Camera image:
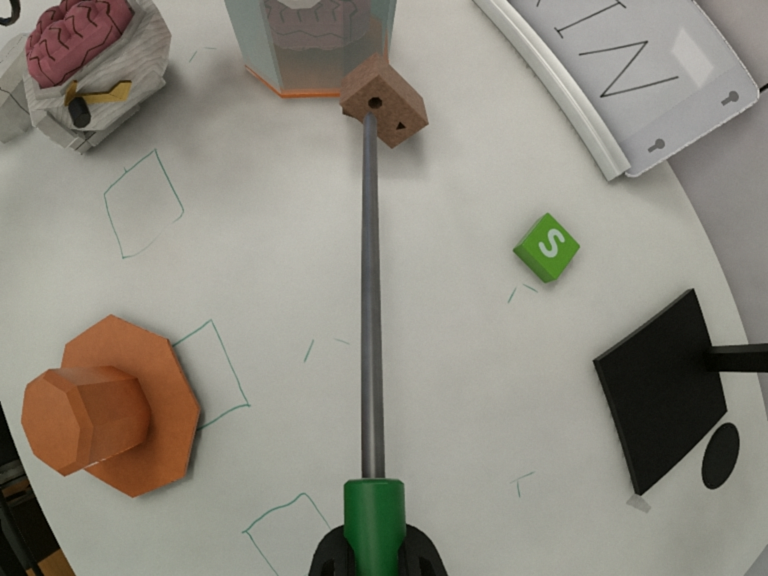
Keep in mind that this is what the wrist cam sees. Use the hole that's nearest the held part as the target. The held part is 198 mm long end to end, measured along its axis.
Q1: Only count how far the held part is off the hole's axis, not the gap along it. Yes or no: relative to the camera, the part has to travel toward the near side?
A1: No
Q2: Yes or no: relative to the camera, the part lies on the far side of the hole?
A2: No
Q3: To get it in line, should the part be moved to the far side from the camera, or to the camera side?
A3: To the far side from the camera, 1.8 mm.
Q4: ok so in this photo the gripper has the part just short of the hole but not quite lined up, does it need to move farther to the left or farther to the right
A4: farther to the right
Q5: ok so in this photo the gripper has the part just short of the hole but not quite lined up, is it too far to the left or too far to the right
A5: too far to the left
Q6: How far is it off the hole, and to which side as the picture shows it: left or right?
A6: 2.8 mm to the left
